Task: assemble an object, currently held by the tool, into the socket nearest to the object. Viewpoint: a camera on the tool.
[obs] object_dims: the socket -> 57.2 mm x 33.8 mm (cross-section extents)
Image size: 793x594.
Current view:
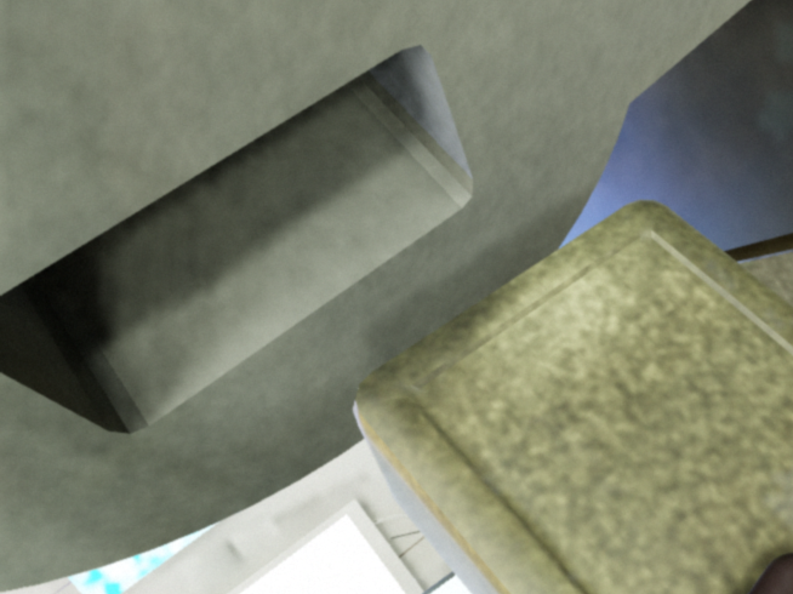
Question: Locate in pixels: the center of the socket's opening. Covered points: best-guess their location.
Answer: [267, 251]
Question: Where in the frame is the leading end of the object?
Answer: [514, 332]
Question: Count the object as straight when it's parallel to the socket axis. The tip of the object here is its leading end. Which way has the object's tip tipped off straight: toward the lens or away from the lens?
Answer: Away from the lens, by 4°.
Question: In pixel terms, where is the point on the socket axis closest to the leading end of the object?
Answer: [342, 347]
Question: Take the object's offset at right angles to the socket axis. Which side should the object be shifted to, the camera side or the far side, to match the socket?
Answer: The camera side, 28.0 mm.
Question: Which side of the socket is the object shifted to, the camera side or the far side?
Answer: The far side, 28.0 mm.
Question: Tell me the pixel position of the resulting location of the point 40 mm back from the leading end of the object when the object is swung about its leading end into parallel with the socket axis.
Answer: [700, 539]
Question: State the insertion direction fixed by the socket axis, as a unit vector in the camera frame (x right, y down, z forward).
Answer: [-0.66, -0.66, 0.37]
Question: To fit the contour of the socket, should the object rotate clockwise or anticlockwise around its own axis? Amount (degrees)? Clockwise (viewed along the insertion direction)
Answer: Anticlockwise, 8°
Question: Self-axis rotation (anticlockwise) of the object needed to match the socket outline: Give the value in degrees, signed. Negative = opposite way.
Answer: 8
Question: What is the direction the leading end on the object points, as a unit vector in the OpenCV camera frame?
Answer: [-0.65, -0.62, 0.43]
